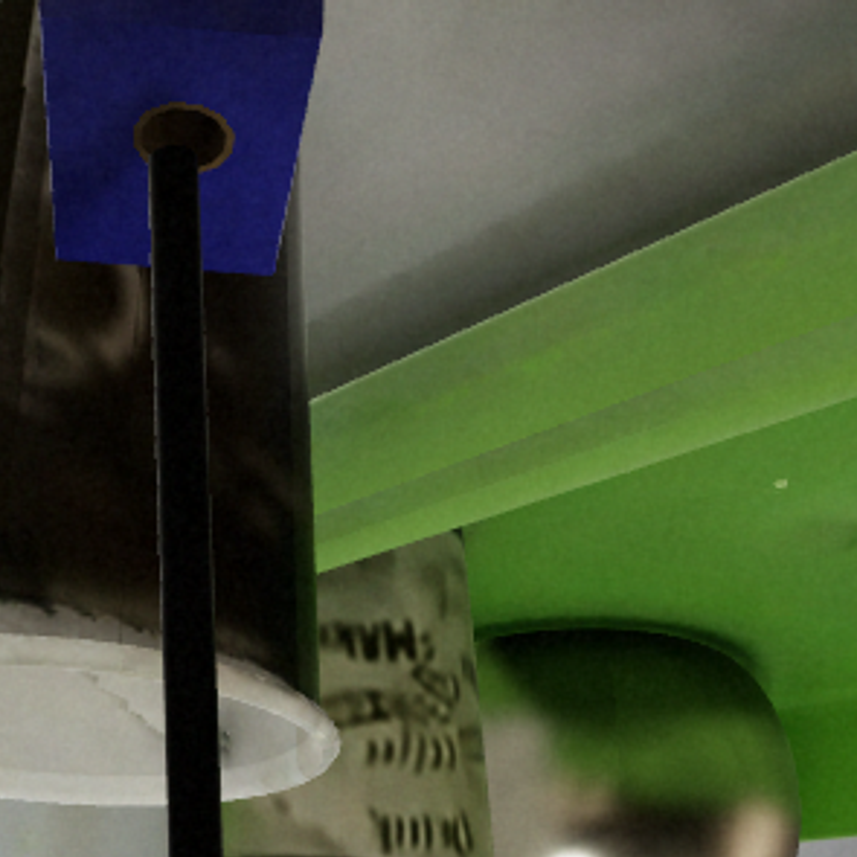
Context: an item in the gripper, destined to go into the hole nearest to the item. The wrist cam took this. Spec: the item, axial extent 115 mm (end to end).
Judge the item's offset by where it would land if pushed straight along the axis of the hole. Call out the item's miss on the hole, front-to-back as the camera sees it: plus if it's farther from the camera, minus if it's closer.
-5.9 mm
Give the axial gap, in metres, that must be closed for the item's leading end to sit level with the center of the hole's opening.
0.0069 m
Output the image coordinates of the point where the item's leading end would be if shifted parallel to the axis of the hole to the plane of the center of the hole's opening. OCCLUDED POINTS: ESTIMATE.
(177, 90)
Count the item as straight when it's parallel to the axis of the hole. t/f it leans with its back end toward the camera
false
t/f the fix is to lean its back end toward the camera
true
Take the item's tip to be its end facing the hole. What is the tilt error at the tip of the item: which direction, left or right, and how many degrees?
Left, 5°
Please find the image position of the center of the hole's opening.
(183, 139)
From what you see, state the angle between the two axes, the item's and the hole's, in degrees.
7
